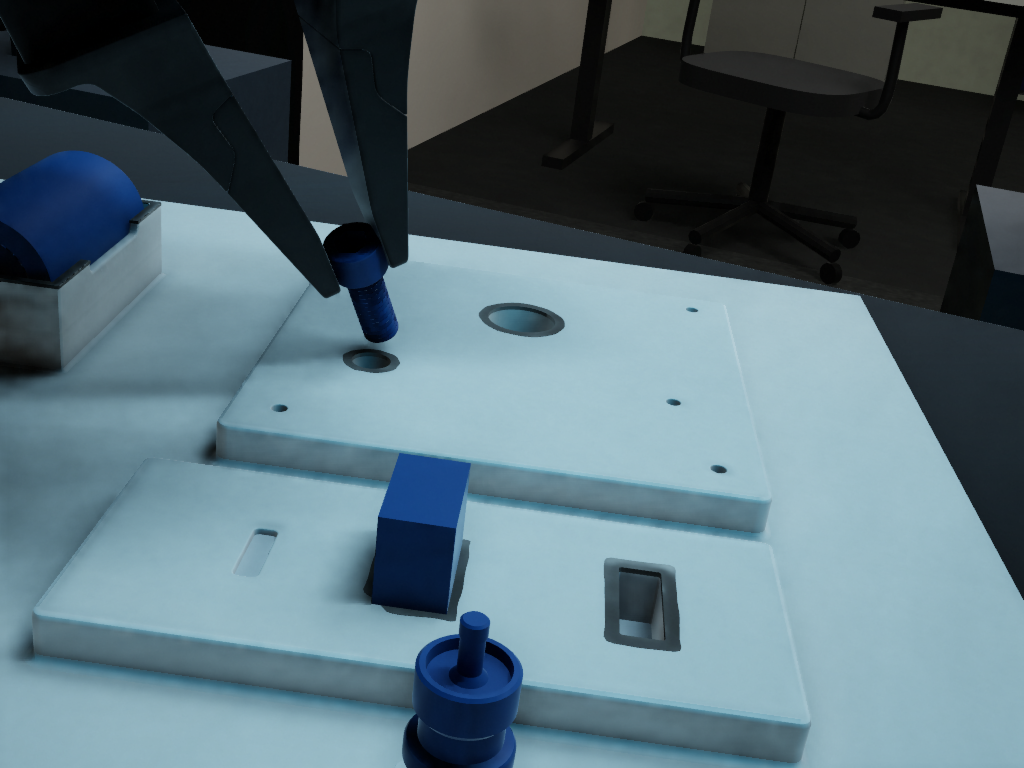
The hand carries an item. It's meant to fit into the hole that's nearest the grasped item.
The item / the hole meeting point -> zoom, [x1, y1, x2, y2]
[290, 180, 500, 390]
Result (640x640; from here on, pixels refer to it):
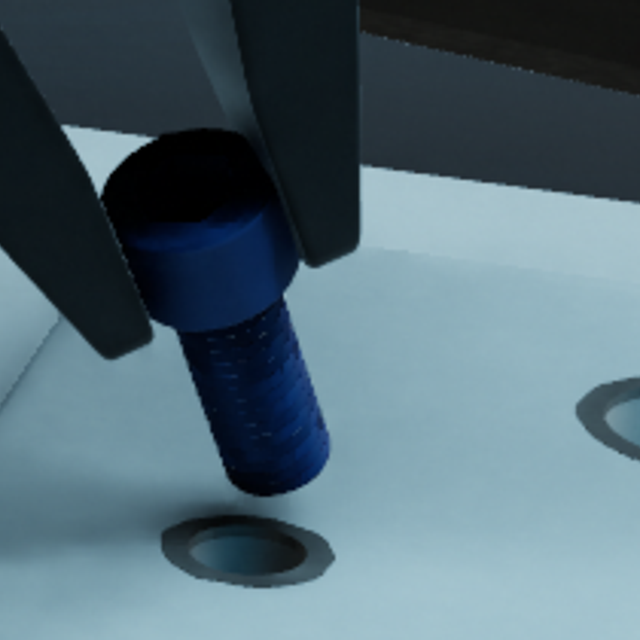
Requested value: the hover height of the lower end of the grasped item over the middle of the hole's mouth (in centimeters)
0.40
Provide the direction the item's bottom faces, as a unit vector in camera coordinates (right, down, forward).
[0.14, 0.63, 0.77]
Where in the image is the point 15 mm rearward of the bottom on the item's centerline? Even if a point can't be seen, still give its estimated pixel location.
(233, 323)
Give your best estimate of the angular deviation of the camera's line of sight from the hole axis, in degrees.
66
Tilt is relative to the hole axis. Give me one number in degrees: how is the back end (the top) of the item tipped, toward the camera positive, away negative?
+25°
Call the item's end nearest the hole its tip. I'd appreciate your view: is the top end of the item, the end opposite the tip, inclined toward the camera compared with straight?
Yes
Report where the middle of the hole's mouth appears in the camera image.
(247, 550)
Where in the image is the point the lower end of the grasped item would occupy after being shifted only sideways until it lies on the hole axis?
(251, 501)
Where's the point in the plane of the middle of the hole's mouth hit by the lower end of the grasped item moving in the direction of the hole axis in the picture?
(276, 508)
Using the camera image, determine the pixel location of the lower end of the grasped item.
(279, 460)
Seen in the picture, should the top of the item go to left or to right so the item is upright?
right
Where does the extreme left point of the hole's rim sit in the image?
(187, 545)
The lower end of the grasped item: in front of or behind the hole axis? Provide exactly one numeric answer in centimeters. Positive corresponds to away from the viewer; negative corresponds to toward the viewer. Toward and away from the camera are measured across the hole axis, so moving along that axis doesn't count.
0.81
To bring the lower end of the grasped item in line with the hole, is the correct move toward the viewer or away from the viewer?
Toward
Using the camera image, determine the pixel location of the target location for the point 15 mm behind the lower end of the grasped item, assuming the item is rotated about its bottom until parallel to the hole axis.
(294, 274)
